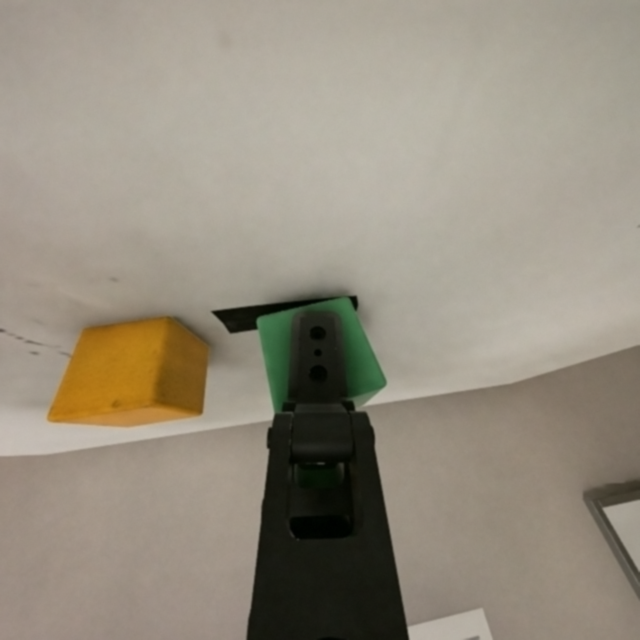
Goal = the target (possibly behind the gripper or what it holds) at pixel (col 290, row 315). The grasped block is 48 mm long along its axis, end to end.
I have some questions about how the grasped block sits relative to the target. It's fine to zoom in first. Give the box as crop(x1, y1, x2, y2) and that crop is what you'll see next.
crop(170, 160, 460, 450)
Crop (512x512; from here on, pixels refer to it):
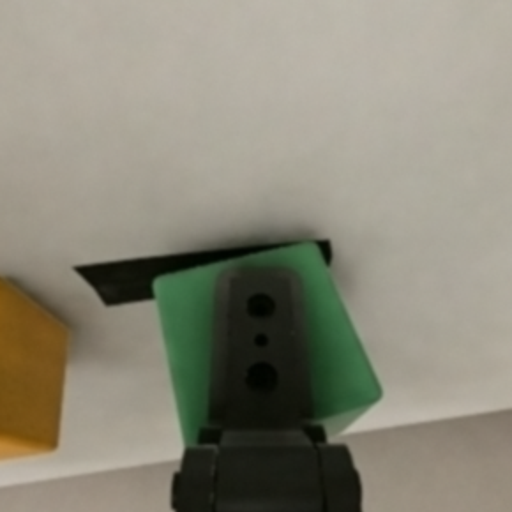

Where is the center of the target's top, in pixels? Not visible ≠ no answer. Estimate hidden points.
(213, 274)

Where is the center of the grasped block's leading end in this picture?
(238, 295)

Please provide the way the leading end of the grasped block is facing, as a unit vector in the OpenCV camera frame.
[-0.29, -0.83, 0.47]

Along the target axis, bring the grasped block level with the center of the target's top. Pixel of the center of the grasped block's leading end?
(234, 263)

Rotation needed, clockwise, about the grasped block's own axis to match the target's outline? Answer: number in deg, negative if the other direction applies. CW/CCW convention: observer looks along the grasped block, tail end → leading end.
-1

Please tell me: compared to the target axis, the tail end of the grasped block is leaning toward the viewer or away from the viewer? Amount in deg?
1° toward

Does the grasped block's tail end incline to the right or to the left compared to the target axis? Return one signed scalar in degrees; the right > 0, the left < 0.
9

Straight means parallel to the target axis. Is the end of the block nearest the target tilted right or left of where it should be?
left

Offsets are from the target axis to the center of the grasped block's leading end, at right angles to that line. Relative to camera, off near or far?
Near

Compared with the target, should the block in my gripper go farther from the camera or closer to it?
It should go farther from the camera.

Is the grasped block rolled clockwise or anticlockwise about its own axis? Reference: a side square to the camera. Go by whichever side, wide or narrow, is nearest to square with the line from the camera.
clockwise
